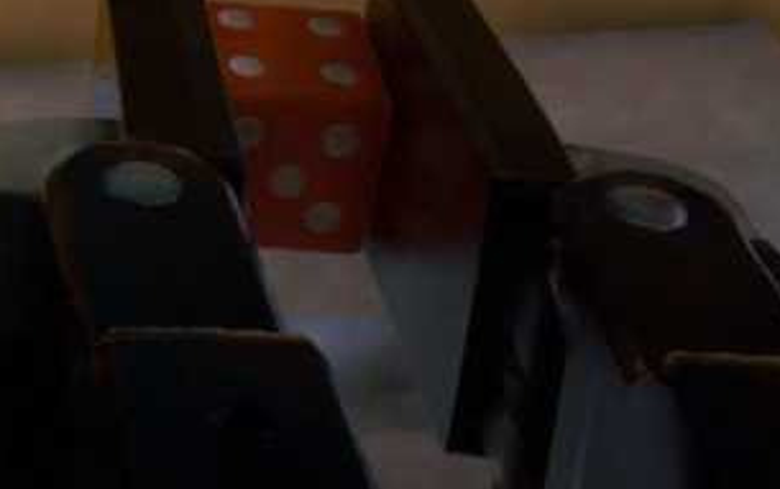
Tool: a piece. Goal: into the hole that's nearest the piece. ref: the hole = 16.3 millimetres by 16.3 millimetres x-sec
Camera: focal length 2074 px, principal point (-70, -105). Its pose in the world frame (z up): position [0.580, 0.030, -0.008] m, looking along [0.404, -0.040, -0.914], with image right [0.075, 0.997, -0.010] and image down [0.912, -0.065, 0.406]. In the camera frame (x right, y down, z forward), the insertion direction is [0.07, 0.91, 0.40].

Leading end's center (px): (259, 199)
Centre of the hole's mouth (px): (359, 372)
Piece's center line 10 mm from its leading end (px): (278, 97)
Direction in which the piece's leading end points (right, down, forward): [-0.08, 0.89, 0.45]
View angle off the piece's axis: 56 degrees
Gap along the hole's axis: 16.7 mm
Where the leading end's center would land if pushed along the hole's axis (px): (261, 365)
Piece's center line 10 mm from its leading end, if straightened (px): (258, 94)

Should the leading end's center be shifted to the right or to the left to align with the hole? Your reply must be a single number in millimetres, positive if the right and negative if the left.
8.3

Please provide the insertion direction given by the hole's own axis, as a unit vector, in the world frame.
[1.00, 0.00, 0.00]

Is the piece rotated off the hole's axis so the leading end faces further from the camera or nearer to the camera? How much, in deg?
1 degree further

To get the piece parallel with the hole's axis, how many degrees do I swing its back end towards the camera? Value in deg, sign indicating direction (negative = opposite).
-1

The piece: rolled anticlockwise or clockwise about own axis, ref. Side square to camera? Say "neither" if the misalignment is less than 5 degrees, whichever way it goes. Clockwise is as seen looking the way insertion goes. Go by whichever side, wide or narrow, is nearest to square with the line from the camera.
Anticlockwise

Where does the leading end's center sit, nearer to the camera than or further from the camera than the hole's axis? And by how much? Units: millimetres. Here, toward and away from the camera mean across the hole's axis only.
0.4 mm further

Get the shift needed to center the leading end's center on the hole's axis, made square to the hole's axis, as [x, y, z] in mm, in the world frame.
[0.0, 8.1, 1.7]
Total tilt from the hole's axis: 9 degrees
